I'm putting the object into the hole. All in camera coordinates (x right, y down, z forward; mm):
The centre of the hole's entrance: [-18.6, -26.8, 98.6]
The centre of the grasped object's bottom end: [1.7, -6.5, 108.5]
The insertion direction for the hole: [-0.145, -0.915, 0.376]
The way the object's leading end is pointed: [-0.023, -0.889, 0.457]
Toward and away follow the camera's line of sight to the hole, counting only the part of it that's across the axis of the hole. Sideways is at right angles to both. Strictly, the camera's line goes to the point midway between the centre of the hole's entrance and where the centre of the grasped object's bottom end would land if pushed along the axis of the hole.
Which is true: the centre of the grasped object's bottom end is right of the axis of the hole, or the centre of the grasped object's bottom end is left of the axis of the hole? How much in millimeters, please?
18 mm right
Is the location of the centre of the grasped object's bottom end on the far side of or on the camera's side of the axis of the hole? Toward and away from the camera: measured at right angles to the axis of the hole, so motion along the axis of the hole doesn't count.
Far side
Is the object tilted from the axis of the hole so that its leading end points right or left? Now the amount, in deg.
7° right
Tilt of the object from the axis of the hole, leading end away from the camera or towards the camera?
Away
